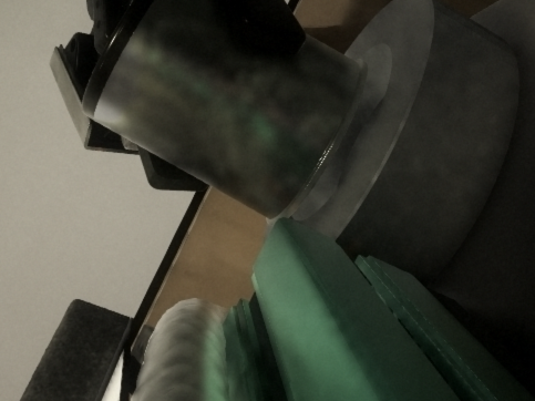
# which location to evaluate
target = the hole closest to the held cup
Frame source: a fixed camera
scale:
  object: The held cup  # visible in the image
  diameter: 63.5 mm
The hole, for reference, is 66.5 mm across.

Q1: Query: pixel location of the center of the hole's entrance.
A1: (337, 130)
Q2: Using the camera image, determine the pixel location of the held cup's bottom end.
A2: (318, 142)
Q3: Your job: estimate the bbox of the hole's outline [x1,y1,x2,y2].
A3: [289, 43, 392, 220]
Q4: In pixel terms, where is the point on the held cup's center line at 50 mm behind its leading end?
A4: (186, 67)
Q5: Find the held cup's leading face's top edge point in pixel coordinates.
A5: (364, 61)
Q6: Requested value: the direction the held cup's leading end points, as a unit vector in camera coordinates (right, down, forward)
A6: [0.85, 0.49, 0.21]
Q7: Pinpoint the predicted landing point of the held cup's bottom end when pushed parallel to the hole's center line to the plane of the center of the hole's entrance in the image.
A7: (327, 147)
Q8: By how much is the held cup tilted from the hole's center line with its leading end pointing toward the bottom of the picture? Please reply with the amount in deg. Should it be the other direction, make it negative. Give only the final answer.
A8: 3
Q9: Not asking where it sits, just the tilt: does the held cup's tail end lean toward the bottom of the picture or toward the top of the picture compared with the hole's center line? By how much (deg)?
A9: Up, 3°
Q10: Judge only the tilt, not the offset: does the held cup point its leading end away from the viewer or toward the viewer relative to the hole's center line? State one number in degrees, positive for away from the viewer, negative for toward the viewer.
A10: -3
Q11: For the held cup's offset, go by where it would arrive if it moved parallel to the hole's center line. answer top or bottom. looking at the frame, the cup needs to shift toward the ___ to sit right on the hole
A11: top
